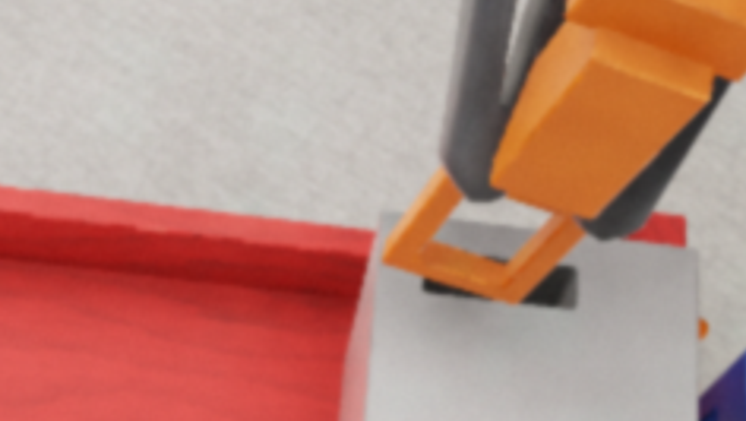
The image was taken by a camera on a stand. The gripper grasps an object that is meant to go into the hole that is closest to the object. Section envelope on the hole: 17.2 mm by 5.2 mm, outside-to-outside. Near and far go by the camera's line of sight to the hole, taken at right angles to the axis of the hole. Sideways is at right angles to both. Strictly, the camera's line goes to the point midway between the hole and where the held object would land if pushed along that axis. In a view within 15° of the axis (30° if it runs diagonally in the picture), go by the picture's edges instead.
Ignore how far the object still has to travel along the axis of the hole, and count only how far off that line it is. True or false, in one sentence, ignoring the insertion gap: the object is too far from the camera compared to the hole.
False, it is not too far from the camera.
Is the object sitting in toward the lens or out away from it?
in
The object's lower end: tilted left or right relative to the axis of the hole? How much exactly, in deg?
left, 11 deg
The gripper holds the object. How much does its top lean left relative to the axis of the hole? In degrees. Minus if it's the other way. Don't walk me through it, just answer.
-11
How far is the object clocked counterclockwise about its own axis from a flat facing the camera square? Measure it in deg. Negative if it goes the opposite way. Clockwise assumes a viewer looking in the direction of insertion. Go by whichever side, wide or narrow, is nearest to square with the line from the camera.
+27
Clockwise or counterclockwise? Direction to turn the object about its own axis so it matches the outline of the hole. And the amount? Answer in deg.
counterclockwise, 6 deg
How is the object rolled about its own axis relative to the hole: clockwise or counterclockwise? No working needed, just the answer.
clockwise
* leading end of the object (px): (451, 273)
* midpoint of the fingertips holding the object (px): (540, 191)
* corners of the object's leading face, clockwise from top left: (385, 238), (520, 281), (516, 307), (380, 264)
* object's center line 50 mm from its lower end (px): (674, 13)
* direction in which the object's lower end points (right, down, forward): [-0.32, 0.33, 0.89]
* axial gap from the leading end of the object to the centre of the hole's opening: 9.2 mm
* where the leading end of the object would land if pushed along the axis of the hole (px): (438, 308)
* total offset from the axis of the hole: 7.9 mm
